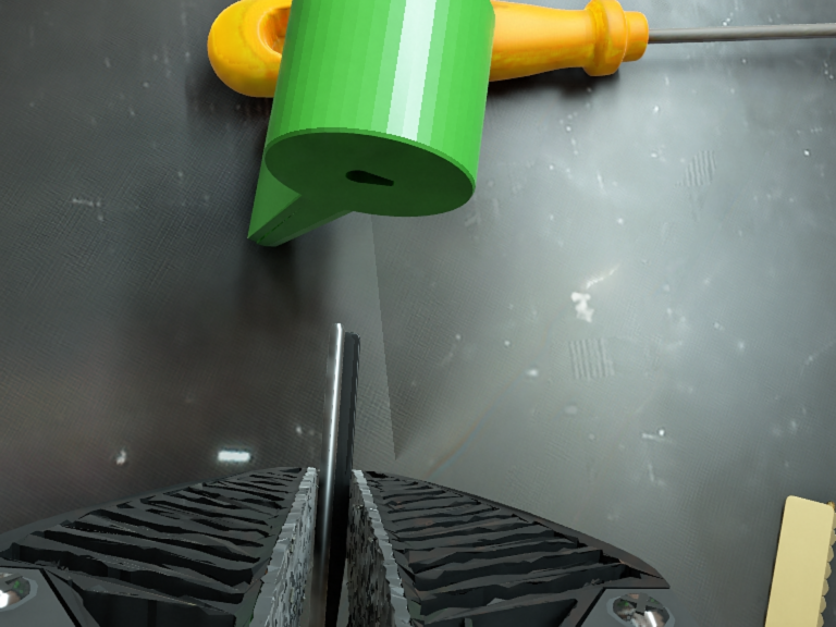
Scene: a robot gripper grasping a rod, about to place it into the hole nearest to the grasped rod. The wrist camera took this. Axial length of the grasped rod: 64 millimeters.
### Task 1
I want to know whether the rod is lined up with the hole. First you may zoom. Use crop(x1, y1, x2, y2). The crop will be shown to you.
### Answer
crop(80, 130, 560, 610)
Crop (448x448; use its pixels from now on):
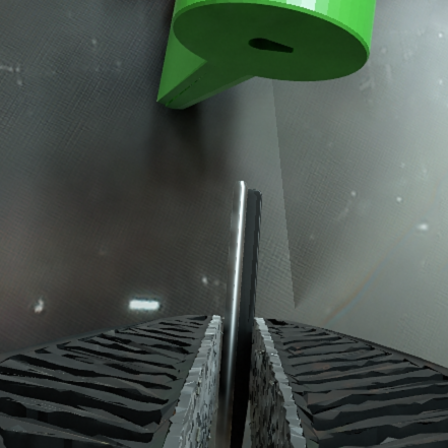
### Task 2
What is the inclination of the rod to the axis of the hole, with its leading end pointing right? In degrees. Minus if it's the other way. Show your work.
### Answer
Leading end at (248, 182)
30 mm back along its center line: (235, 364)
If it were straight, that would be at (220, 363)
The difference has a component of 14.9 px right
At about 6.22 px/mm, that's 14.9 / 6.22 = 2.4 mm
Its tail end leans asin(2.4 / 30) = 5° that way, so its leading end points left
=> -5
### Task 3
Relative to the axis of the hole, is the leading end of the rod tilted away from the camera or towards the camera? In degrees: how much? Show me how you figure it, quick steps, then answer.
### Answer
If it were straight, the rod would be seen about 79° from end-on
It's seen about 79° from end-on
Its tail end leans 79 - 79 = 0°
=> 0°
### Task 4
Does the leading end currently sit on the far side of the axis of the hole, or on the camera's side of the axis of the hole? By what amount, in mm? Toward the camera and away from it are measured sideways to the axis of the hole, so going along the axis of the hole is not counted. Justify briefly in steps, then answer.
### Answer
Leading end at (248, 182), hole at (270, 46)
Gap along the axis ≈ 25.5 mm
Pushed straight in, it lands at (269, 43)
Its miss has a component of 3.3 px towards the camera
Scale that way ≈ 2.07 px/mm
Offset = 3.3 / 2.07 = 1.6 mm
=> camera's side, 1.6 mm
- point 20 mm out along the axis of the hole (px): (254, 154)
